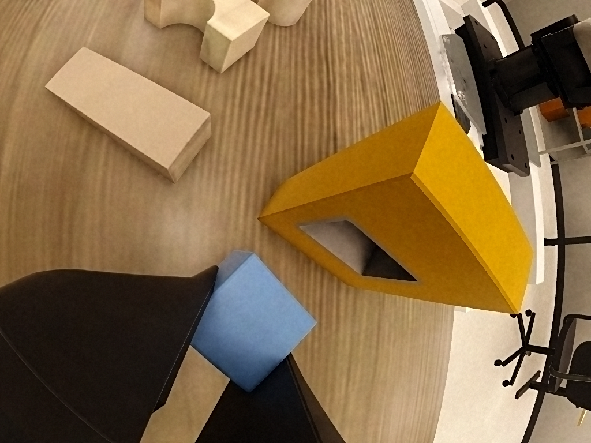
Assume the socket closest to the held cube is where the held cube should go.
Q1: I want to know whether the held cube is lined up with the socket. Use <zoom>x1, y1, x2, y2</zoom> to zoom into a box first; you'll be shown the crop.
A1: <zoom>170, 113, 500, 443</zoom>
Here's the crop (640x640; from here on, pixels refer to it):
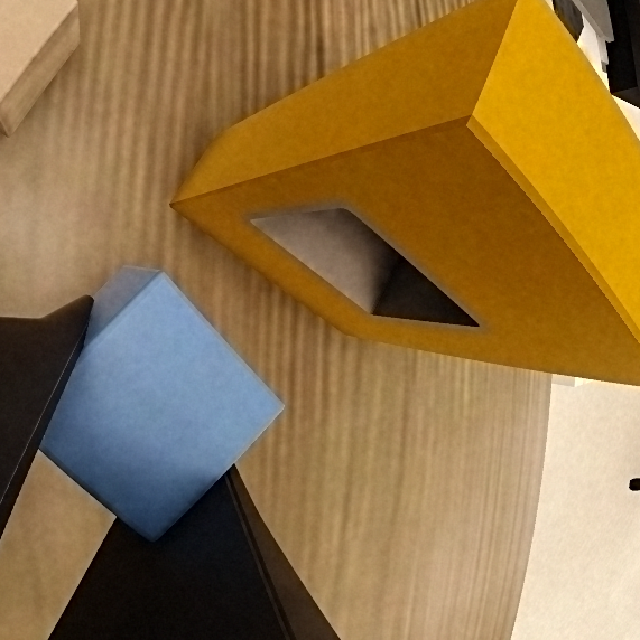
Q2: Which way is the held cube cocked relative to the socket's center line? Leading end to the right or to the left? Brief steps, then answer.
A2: Leading end at [198, 331]
30 mm back along its center line: [71, 453]
If it were straight, that would be at [105, 478]
The difference has a component of 39.5 px to the left
At about 6.01 px/mm, that's 39.5 / 6.01 = 6.6 mm
Its tail end leans asin(6.6 / 30) = 13° that way, so its leading end points to the right
Answer: right
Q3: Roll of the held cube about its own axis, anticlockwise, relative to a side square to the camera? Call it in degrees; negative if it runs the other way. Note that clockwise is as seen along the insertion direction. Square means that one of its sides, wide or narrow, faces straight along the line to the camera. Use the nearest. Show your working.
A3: Across its leading end, its midline runs from [140, 265] to [253, 390]
Square to the camera, that would run from [137, 268] to [261, 393]
So it's rolled about 18° clockwise
Answer: -18
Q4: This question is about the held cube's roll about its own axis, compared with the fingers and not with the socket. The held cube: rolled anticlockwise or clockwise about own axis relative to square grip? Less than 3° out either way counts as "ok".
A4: ok
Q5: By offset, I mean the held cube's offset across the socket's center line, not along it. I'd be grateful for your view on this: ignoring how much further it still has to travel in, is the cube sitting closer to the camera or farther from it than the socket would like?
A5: closer
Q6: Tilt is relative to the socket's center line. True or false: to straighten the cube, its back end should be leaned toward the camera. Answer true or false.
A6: false
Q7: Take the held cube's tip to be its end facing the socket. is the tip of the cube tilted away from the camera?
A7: yes
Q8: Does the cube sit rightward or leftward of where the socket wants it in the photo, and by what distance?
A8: Leftward, 19.2 mm
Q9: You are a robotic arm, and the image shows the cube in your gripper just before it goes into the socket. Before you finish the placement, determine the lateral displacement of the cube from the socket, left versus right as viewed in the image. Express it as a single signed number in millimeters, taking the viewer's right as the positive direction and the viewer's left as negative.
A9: -19.2 mm
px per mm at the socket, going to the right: 5.5
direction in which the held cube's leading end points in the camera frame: [0.68, -0.64, 0.35]
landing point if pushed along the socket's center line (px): [270, 217]
